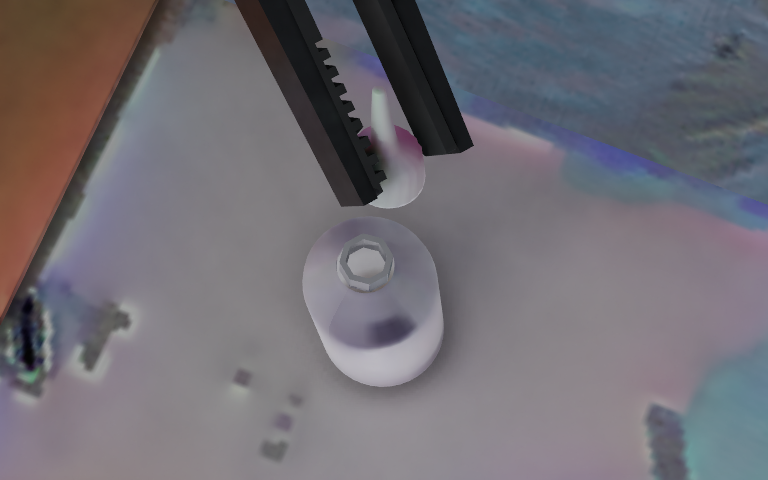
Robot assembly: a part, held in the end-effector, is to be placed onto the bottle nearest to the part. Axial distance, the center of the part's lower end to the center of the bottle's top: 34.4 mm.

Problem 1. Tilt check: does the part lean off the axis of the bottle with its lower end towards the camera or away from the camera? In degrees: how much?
Towards, 10.7°
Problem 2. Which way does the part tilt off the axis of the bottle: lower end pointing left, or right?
Right
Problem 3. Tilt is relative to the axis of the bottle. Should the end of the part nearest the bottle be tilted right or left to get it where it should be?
left
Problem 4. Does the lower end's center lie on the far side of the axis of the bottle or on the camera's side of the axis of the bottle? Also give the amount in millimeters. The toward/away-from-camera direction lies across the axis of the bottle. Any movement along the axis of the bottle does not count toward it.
Far side, 7.7 mm
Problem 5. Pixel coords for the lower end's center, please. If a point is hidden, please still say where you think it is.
(388, 178)
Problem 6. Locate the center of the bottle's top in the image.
(366, 258)
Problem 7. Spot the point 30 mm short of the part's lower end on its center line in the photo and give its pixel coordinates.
(382, 102)
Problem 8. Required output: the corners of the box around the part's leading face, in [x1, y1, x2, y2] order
[350, 146, 425, 210]
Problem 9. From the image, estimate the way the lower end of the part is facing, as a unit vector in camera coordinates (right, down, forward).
[0.04, 0.49, 0.87]
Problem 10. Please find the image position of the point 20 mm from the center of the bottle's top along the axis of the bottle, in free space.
(367, 231)
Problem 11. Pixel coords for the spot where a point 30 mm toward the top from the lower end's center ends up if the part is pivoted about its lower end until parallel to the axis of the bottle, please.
(391, 126)
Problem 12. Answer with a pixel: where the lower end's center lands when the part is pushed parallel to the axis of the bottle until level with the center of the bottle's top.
(384, 229)
